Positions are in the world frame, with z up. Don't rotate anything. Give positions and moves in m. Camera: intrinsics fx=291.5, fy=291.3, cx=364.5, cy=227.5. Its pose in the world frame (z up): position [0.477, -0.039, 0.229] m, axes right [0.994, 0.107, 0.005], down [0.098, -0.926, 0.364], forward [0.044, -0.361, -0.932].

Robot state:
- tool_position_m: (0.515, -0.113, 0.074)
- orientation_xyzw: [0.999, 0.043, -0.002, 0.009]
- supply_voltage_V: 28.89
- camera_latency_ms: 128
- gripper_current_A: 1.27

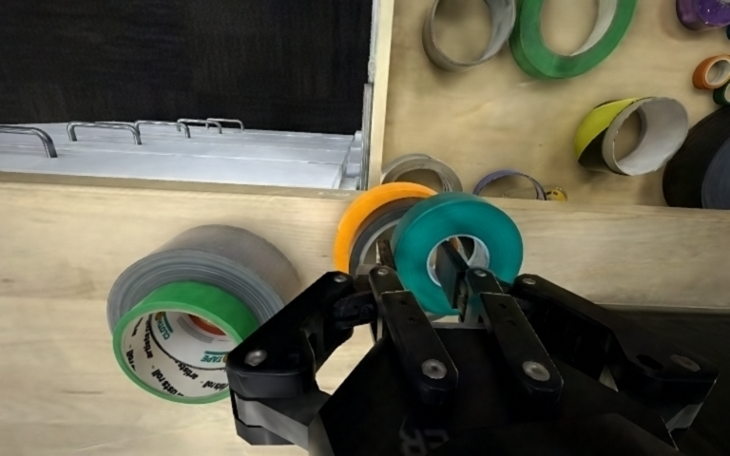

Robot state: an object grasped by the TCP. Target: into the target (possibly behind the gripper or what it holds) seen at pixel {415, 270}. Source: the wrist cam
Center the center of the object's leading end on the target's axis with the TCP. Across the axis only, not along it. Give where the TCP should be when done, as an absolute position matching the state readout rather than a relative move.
(0.501, -0.139, 0.074)
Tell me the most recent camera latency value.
128 ms
